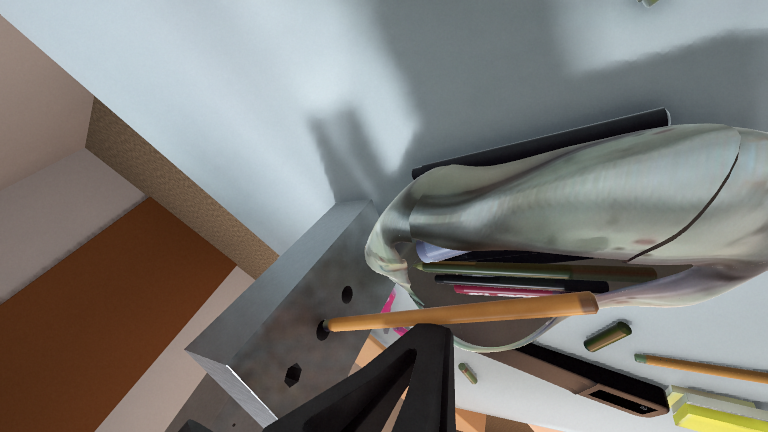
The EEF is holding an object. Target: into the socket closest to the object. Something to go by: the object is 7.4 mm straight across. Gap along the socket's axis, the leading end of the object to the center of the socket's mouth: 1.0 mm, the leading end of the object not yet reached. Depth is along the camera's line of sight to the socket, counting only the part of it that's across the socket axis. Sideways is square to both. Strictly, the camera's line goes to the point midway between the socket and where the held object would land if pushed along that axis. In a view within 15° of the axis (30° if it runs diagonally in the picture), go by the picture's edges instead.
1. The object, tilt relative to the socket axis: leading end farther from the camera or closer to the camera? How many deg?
farther, 9°
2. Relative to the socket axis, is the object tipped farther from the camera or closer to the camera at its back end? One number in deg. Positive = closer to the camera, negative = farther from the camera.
9
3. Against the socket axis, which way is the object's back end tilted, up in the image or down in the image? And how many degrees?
up, 10°
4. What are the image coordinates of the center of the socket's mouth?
(323, 330)
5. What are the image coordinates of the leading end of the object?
(325, 325)
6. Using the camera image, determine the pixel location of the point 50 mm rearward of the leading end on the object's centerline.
(392, 319)
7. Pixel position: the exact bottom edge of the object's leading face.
(324, 331)
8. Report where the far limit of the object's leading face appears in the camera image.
(329, 326)
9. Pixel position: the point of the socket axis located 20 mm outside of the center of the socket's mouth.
(350, 335)
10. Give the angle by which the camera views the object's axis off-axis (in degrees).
41°
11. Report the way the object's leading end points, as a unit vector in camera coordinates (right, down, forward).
[-0.78, 0.27, 0.56]
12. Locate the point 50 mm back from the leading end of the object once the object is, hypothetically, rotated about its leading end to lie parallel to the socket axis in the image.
(399, 339)
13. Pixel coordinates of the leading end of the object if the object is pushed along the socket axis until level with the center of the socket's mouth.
(324, 325)
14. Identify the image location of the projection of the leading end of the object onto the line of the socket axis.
(324, 330)
